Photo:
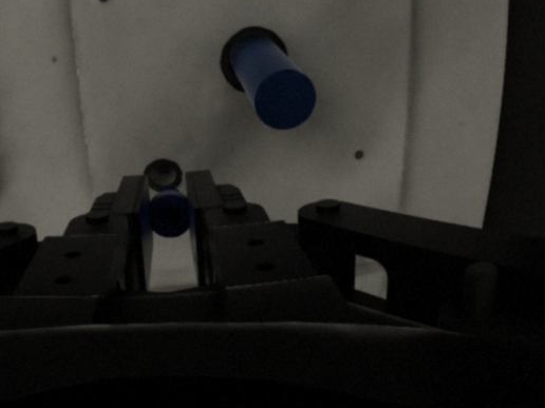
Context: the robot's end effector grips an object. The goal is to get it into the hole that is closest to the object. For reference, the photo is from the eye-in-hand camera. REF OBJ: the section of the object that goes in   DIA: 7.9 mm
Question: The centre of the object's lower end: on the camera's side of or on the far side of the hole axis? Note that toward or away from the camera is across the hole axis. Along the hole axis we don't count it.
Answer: far side
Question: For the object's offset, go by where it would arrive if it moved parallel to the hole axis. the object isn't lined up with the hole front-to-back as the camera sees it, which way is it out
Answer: back, away from the camera
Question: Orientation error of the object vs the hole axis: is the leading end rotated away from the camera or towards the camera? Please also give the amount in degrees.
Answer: 18 degrees away
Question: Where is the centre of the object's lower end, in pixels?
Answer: (169, 198)
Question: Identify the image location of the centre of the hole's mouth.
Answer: (163, 175)
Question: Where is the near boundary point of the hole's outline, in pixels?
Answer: (162, 163)
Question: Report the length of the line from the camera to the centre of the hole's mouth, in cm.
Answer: 18.2 cm
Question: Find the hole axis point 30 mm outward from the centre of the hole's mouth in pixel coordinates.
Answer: (164, 221)
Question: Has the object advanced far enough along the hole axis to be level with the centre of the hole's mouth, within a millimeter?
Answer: no
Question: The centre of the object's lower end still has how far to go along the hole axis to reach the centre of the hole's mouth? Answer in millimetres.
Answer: 9.8 mm
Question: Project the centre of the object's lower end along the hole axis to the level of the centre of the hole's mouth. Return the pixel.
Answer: (169, 184)
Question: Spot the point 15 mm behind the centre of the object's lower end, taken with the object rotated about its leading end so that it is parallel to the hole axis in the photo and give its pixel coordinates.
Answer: (170, 222)
